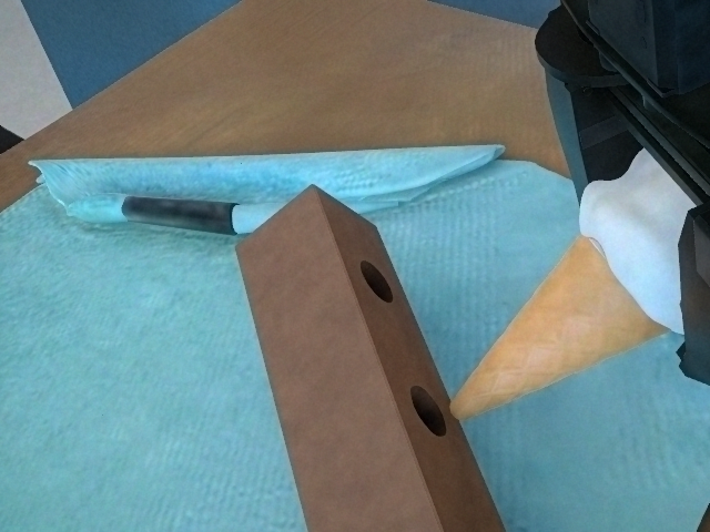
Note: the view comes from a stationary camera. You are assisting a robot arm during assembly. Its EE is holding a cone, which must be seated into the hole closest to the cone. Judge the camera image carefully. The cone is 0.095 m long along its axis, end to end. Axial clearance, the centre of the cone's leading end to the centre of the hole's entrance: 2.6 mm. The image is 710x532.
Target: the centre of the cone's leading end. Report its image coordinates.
(453, 414)

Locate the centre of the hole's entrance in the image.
(428, 410)

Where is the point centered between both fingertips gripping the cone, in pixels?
(690, 269)

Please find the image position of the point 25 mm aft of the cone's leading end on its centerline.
(530, 354)

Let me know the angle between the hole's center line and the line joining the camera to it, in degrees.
68

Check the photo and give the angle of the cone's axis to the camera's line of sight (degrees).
70

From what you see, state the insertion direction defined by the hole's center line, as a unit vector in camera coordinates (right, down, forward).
[-0.75, 0.56, 0.35]

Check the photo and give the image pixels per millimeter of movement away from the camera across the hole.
1.5

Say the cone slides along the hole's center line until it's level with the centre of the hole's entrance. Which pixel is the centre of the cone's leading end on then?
(445, 419)

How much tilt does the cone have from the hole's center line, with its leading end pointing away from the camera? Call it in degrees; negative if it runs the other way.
-1

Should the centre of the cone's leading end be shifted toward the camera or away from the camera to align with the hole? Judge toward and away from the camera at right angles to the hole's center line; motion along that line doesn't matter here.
Toward

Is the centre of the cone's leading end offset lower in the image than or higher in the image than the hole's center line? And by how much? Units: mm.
4.0 mm lower

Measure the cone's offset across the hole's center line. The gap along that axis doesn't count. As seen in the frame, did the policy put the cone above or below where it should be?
Below
